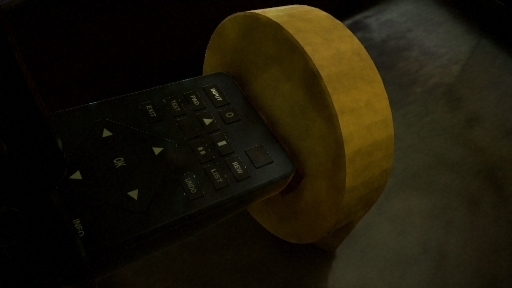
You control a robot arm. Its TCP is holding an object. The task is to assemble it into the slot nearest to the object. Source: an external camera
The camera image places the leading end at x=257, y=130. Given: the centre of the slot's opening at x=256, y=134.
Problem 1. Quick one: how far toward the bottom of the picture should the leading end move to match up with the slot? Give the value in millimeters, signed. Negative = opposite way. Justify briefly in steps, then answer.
Leading end at x=257, y=130, slot at x=256, y=134
Gap along the axis ≈ 1.5 mm
Pushed straight in, it lands at x=260, y=129
Its miss has a component of 4.0 px toward the top of the picture
Scale that way ≈ 2.54 px/mm
Offset = 4.0 / 2.54 = 1.6 mm
Final answer: 1.6
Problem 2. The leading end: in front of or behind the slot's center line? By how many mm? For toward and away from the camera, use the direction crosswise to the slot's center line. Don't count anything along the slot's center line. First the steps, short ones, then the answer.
Leading end at x=257, y=130, slot at x=256, y=134
Gap along the axis ≈ 1.5 mm
Pushed straight in, it lands at x=260, y=129
Its miss has a component of 5.7 px toward the viewer
Scale that way ≈ 1.3 px/mm
Offset = 5.7 / 1.3 = 4.4 mm
Final answer: In front, 4.4 mm
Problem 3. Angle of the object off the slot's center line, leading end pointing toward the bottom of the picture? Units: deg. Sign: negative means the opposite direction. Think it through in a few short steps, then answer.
Leading end at x=257, y=130
50 mm back along its center line: x=128, y=175
If it were straight, that would be at x=129, y=173
The difference has a component of 1.1 px toward the bottom of the picture
At about 3.12 px/mm, that's 1.1 / 3.12 = 0.4 mm
Its tail end leans asin(0.4 / 50) = 0° that way
Final answer: 0
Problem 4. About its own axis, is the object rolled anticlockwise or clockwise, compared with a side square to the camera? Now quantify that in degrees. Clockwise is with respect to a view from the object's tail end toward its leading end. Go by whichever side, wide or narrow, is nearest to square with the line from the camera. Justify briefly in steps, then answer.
Across its leading end, its midline runs from x=227, y=87 to x=292, y=179
Square to the camera, that would run from x=236, y=70 to x=278, y=189
So it's rolled about 32° anticlockwise
Final answer: Anticlockwise, 32 degrees
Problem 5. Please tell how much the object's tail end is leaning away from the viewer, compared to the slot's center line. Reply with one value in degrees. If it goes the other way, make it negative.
3
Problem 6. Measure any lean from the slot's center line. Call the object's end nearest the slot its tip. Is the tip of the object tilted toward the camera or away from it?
toward
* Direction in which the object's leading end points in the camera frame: [0.84, -0.31, 0.45]
